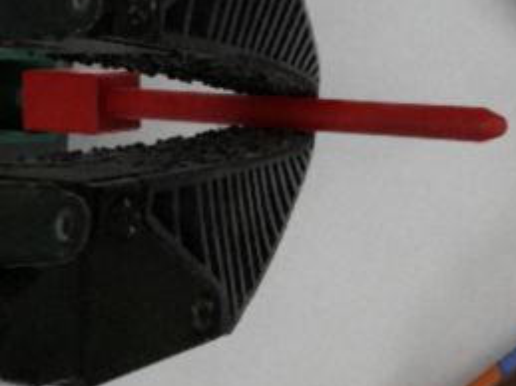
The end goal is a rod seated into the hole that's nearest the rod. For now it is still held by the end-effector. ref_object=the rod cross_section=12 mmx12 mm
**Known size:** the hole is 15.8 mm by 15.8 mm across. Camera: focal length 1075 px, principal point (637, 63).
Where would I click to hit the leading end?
(22, 96)
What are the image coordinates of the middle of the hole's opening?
(24, 97)
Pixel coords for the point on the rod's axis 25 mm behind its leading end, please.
(111, 102)
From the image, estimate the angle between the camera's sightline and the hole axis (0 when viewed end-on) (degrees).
43
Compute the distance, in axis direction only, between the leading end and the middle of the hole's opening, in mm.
4.6
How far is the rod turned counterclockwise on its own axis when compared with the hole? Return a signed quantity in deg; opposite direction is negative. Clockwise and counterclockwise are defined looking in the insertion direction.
5
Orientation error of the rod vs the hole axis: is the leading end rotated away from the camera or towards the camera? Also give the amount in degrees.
4° away
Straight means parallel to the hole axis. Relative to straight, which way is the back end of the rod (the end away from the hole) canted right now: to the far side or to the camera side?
Camera side
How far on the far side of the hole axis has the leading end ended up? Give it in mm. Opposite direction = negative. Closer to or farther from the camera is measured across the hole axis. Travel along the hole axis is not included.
-4.7
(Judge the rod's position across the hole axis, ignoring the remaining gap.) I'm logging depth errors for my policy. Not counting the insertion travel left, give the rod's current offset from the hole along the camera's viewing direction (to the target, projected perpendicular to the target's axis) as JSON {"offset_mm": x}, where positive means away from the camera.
{"offset_mm": -4.7}
